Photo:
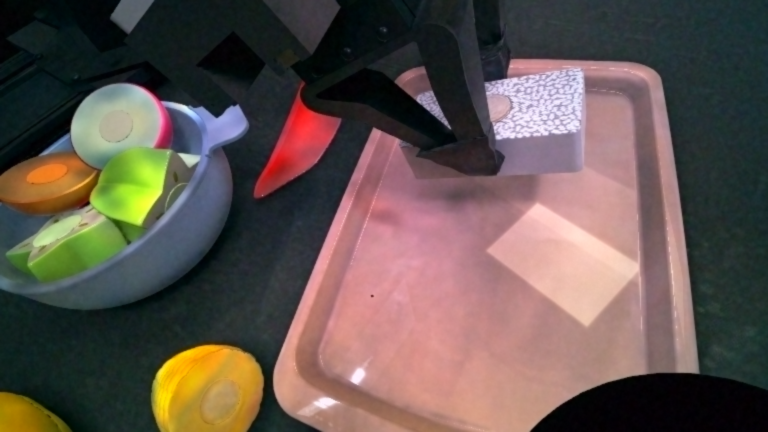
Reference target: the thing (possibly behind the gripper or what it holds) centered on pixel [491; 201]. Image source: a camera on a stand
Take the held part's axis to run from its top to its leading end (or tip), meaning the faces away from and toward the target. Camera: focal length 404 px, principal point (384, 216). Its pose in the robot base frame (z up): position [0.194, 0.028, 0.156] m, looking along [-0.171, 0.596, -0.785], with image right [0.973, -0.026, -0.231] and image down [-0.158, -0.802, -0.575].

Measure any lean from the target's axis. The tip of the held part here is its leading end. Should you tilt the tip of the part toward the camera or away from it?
away
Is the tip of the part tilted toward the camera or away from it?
toward
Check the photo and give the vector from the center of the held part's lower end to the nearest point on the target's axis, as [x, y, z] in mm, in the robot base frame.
[-4.8, -12.2, 0.0]
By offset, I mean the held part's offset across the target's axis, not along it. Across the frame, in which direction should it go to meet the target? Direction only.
left
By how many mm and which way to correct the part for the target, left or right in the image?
3 mm left
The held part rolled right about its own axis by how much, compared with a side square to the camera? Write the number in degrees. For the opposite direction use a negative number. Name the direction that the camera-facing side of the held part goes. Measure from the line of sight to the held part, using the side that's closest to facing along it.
-19
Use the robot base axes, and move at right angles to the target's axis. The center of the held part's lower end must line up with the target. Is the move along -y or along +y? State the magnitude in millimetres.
-y, 12 mm
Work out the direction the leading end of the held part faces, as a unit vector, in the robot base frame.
[0.17, -0.06, -0.98]
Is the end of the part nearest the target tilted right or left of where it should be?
right
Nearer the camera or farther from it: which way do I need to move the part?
Nearer the camera.
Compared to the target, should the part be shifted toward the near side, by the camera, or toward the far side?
Toward the near side, 13 mm.
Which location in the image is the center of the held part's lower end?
(496, 146)
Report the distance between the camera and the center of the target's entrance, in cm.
19.9 cm
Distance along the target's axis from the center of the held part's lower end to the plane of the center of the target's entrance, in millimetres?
24 mm
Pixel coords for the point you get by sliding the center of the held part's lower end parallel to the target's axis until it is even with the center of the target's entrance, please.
(496, 180)
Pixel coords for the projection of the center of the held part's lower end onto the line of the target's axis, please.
(490, 168)
